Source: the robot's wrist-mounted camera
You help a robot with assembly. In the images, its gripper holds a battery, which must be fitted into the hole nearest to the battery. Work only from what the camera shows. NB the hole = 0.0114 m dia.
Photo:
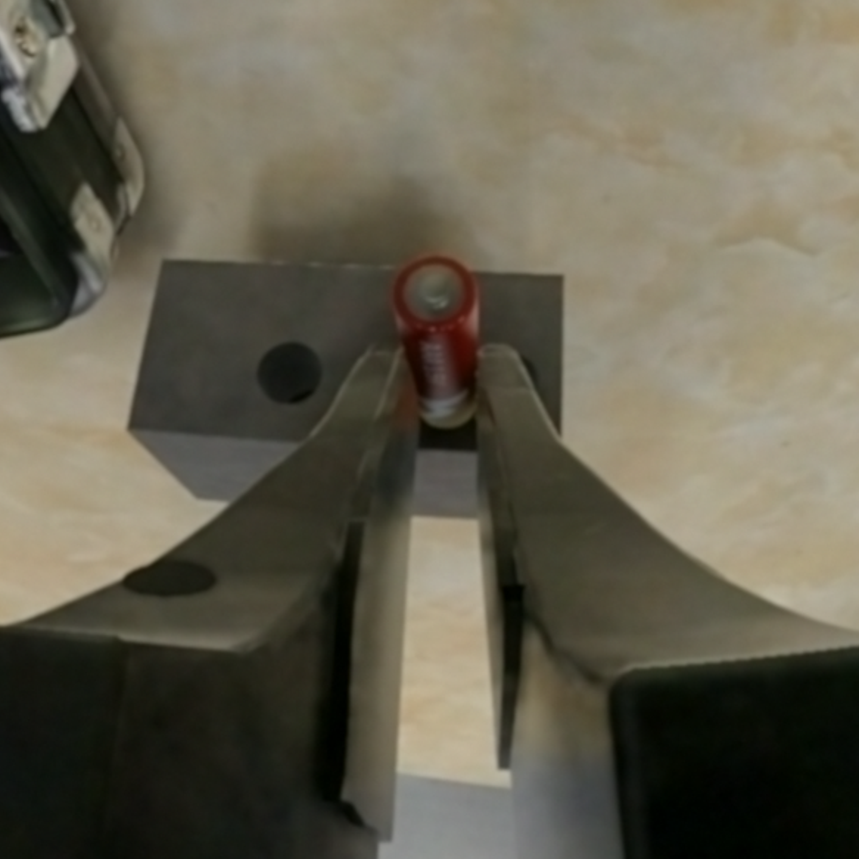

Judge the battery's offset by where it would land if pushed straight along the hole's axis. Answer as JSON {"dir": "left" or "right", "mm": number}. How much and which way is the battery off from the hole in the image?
{"dir": "left", "mm": 9.8}

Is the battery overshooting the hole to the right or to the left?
left

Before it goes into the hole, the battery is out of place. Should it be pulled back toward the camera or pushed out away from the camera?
Pushed out

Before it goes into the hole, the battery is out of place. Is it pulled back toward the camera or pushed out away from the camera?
Pulled back

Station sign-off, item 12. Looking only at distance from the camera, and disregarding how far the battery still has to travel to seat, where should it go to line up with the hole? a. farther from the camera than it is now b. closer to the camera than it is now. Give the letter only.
a

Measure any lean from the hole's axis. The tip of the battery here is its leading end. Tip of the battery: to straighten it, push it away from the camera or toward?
Toward

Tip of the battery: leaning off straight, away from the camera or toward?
Away
